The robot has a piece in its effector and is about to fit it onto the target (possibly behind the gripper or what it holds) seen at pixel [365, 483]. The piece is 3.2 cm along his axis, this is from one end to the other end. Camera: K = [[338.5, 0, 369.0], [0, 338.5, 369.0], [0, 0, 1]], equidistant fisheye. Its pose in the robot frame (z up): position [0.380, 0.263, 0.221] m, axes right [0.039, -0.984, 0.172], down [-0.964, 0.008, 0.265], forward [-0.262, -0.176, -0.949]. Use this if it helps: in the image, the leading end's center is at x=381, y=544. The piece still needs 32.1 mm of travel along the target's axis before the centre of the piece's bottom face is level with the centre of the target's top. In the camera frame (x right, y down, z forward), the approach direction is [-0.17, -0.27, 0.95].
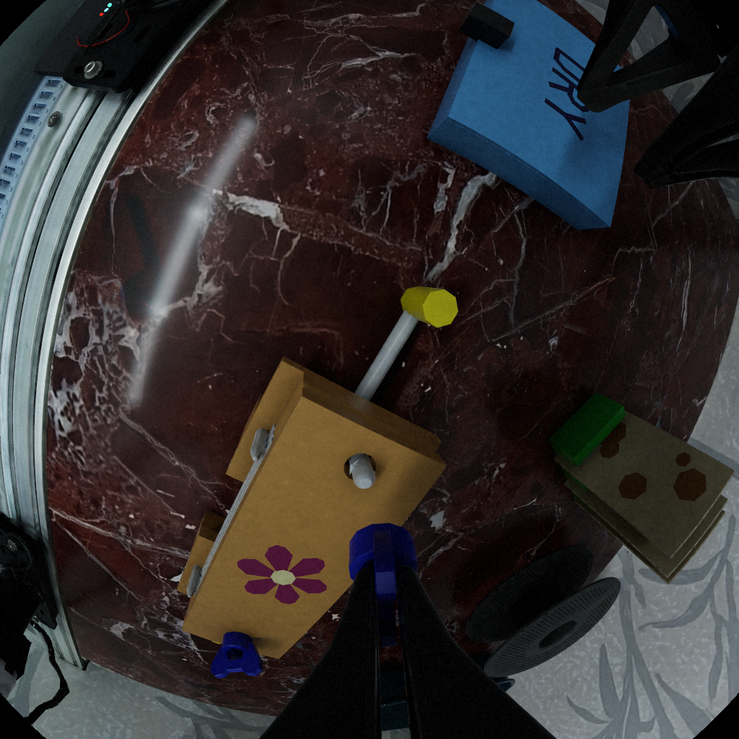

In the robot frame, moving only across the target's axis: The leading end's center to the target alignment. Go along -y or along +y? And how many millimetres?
0.1 mm +y
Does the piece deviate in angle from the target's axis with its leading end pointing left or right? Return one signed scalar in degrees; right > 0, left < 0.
+8.5
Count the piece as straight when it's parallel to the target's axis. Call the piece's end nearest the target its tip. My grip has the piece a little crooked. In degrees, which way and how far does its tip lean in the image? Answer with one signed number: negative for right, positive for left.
-8.5°
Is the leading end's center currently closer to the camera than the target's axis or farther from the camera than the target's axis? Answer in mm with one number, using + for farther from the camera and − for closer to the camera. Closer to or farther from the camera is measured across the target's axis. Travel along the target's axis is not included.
+3.7
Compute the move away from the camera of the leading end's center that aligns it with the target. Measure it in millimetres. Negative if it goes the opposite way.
-3.7
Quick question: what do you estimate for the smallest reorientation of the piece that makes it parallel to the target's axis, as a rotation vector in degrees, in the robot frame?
[9, 1, 0]
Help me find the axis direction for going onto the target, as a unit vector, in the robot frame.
[0.00, 0.00, -1.00]
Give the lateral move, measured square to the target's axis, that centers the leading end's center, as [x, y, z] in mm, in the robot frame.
[3.8, 0.1, 0.0]
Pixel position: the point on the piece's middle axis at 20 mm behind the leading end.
x=385, y=590
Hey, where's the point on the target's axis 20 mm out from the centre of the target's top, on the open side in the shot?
x=375, y=514
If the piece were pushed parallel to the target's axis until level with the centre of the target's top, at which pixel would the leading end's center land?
x=365, y=491
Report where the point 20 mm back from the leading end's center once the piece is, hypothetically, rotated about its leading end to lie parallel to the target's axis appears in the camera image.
x=395, y=589
